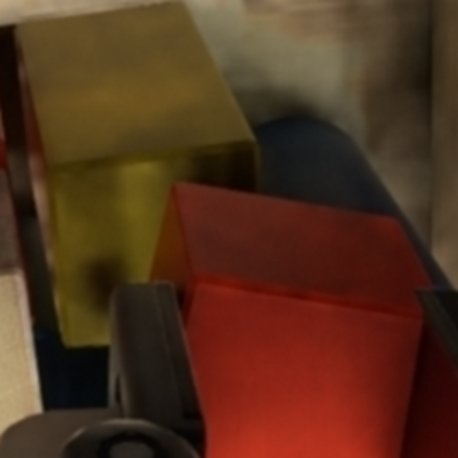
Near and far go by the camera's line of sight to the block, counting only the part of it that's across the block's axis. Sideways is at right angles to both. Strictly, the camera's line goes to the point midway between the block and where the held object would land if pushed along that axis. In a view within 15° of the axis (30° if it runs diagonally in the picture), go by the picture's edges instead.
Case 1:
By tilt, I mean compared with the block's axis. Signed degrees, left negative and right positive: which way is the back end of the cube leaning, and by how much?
-4°
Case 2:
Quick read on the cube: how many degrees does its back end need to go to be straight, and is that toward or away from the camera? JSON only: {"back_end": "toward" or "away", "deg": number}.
{"back_end": "away", "deg": 4}
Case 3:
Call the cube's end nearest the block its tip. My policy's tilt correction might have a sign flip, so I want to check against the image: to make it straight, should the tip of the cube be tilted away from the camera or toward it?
The tip should be tilted toward the camera.
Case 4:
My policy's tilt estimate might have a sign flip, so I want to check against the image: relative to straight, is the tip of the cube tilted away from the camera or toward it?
The tip is tilted away from the camera.
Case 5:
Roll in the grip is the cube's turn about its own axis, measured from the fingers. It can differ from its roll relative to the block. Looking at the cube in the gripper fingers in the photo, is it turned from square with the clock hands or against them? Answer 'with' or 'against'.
with
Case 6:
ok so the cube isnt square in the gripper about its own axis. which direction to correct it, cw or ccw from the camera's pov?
ccw
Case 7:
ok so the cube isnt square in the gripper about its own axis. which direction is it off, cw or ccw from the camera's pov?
cw
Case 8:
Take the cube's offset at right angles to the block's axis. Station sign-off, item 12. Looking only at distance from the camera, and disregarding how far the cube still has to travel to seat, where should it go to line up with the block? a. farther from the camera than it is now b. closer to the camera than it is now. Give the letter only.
b
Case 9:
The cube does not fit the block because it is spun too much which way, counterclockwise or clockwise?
clockwise
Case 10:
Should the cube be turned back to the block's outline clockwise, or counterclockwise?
counterclockwise
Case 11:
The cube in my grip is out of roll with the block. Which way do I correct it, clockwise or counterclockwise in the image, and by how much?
Counterclockwise, by 16°.
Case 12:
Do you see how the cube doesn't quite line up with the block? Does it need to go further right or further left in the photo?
It needs to go further left.
